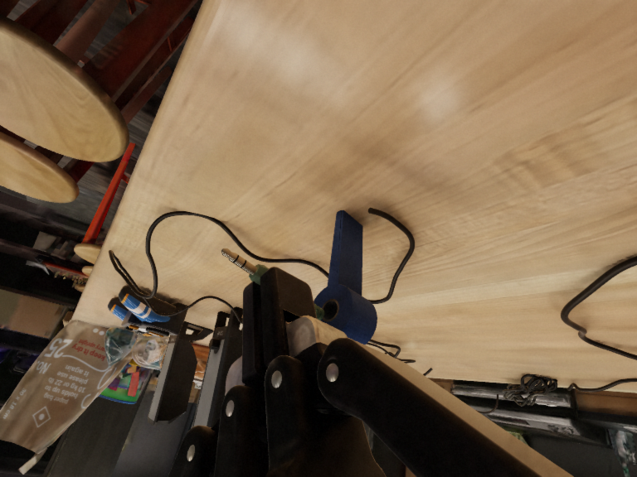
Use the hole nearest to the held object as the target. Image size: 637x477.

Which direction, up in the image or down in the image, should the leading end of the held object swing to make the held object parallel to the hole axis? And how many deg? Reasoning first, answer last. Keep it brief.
Leading end at x=319, y=315
50 mm back along its center line: x=224, y=251
If it were straight, that would be at x=222, y=268
The difference has a component of 16.2 px up in the image
At about 2.92 px/mm, that's 16.2 / 2.92 = 5.5 mm
Its back end leans asin(5.5 / 50) = 6° that way, so its leading end points down in the image
Final answer: Up, 6°
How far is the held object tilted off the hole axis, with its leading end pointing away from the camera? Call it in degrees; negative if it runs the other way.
-8
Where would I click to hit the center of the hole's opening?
x=329, y=310
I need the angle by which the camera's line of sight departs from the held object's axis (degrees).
55°
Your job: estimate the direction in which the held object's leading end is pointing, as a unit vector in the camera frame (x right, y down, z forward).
[0.69, 0.57, 0.45]
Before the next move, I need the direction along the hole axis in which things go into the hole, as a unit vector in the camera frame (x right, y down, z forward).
[0.66, 0.46, 0.59]
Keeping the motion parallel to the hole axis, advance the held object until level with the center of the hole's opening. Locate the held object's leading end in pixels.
x=323, y=317
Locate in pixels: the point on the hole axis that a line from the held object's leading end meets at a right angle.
x=326, y=308
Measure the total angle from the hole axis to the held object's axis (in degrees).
10°
